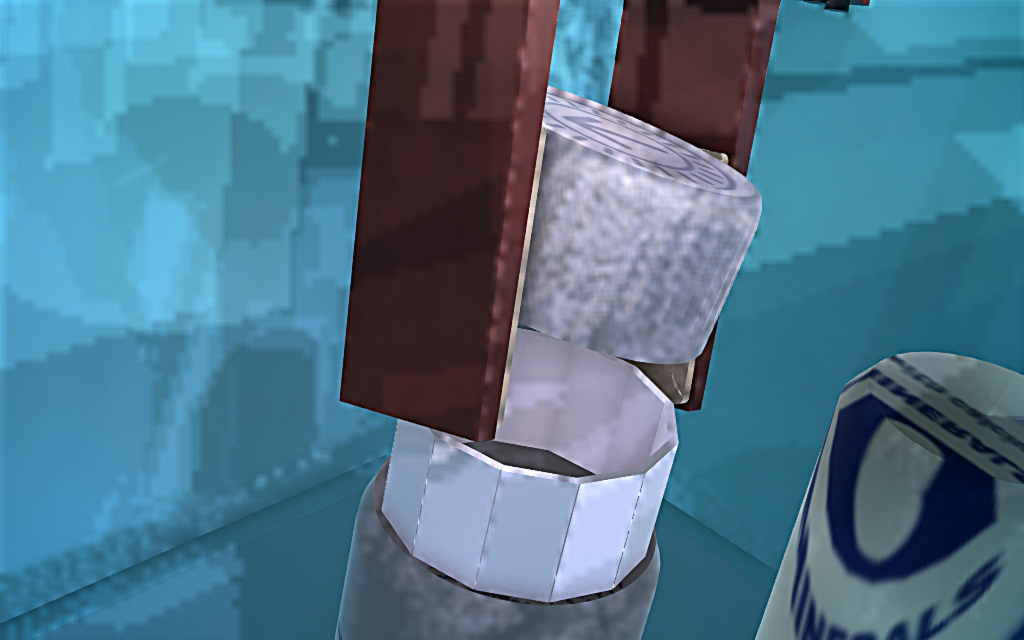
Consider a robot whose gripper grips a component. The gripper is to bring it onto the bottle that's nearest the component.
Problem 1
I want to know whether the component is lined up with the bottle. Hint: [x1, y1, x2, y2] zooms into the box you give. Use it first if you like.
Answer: [150, 0, 780, 630]
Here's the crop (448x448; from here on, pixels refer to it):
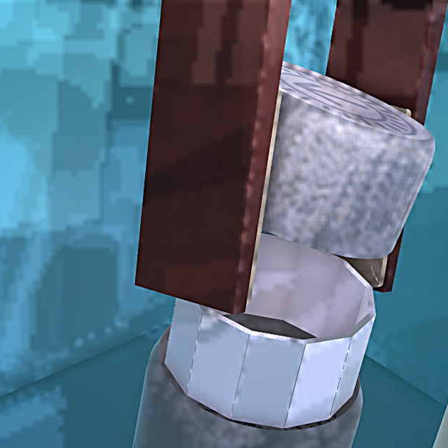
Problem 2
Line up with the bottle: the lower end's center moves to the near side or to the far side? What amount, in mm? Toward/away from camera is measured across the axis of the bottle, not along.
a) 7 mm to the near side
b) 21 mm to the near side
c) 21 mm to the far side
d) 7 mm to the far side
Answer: a
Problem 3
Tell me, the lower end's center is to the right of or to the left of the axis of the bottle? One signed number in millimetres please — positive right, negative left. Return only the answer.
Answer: -2
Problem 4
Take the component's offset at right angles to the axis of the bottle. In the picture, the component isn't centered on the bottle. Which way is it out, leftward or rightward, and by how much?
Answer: Leftward, 2 mm
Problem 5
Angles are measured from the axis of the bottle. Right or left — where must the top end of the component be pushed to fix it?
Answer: It must be pushed to the left.
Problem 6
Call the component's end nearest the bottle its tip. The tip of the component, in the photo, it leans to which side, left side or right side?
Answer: left
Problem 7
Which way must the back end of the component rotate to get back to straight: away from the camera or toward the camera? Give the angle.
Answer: Toward the camera, 12°
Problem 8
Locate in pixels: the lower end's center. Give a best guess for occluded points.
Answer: (285, 204)
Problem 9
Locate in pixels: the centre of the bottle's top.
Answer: (278, 283)
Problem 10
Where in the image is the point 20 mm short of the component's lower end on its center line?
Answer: (323, 113)
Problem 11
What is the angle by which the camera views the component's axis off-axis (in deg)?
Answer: 75°
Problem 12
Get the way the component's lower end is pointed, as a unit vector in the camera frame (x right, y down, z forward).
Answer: [-0.37, 0.89, 0.28]
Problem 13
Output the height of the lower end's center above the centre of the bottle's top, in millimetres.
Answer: 14 mm
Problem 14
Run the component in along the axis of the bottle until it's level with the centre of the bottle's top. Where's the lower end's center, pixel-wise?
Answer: (271, 263)
